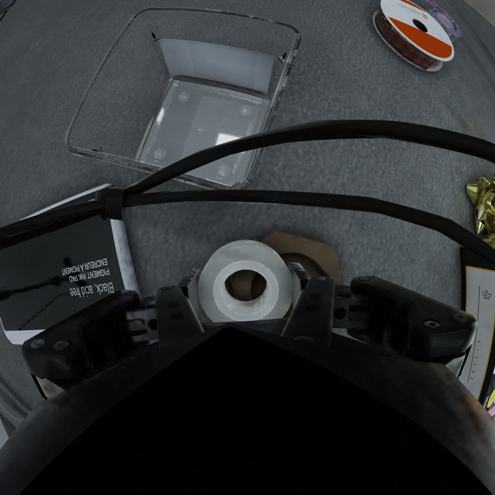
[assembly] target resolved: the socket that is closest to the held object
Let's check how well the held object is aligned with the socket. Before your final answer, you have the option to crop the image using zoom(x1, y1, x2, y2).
zoom(130, 140, 390, 400)
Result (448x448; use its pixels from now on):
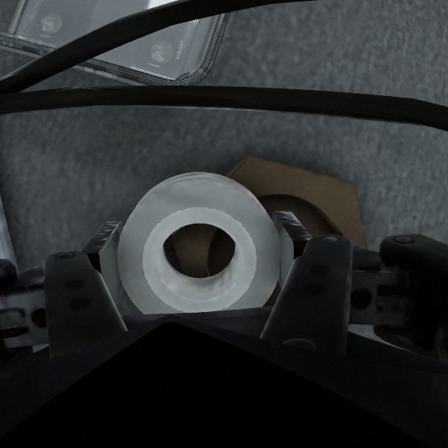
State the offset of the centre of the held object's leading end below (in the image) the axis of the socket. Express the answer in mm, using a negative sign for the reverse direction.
-9
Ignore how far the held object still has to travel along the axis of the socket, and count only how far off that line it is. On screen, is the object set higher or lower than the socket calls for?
higher
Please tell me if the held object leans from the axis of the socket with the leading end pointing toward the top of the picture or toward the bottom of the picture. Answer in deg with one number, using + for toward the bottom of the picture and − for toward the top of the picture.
-5
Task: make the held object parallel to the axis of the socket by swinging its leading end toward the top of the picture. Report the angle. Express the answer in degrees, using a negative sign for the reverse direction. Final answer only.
-5
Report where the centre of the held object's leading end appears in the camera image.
(202, 244)
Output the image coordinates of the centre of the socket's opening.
(279, 262)
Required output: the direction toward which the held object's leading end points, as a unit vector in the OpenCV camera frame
[-0.01, -0.16, 0.99]
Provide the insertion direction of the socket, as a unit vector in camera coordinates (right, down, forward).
[-0.01, -0.07, 1.00]
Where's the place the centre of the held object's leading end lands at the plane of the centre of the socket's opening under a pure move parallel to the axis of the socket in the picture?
(202, 239)
